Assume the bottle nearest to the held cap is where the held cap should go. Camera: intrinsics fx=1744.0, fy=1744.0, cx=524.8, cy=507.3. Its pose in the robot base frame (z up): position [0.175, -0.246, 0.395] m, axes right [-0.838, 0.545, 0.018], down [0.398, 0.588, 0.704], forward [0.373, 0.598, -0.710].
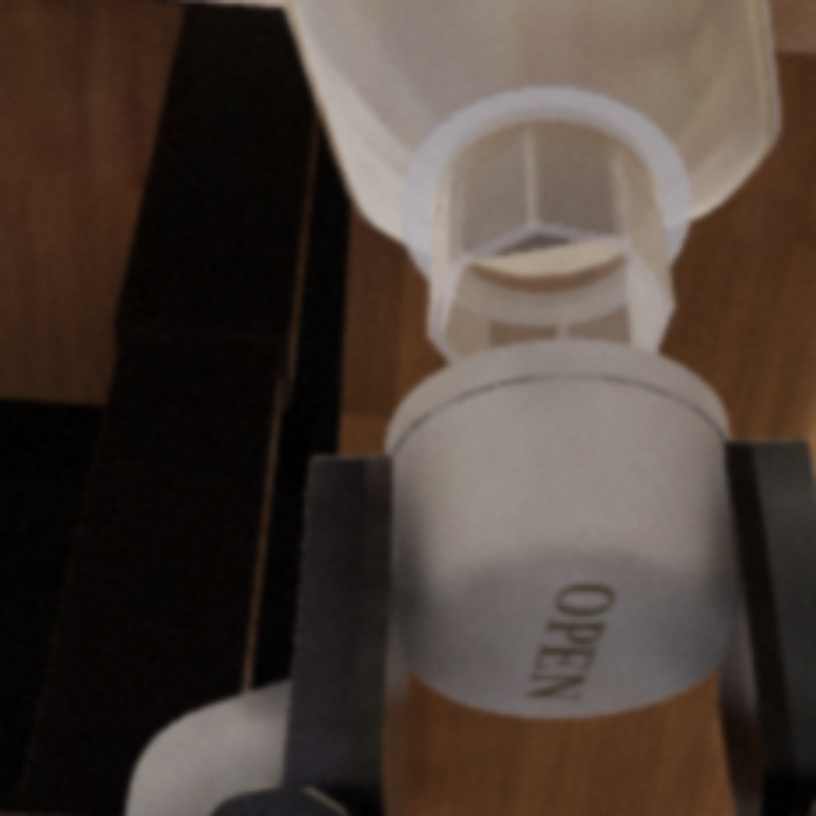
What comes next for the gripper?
Tilt the held cap's rear end 11 degrees to the near side, pivoting on its leading end. Move the held cap 7.0 mm to the far side. Then slide it straight on.
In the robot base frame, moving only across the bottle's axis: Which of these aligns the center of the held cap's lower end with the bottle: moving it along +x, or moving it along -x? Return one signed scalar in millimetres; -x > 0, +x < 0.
-3.7
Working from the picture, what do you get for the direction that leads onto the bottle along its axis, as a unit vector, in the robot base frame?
[0.00, 0.00, -1.00]
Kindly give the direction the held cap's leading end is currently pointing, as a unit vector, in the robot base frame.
[-0.09, -0.17, -0.98]
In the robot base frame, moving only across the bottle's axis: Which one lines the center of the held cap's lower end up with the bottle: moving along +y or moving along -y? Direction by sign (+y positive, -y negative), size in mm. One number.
+5.9
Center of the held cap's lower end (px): (557, 444)
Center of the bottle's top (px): (549, 322)
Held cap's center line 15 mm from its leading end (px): (564, 584)
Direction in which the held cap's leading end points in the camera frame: [-0.03, -0.83, 0.56]
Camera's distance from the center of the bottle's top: 18.3 cm
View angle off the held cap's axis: 54 degrees
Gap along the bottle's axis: 26.4 mm
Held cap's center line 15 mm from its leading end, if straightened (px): (562, 564)
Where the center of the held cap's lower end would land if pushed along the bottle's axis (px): (549, 268)
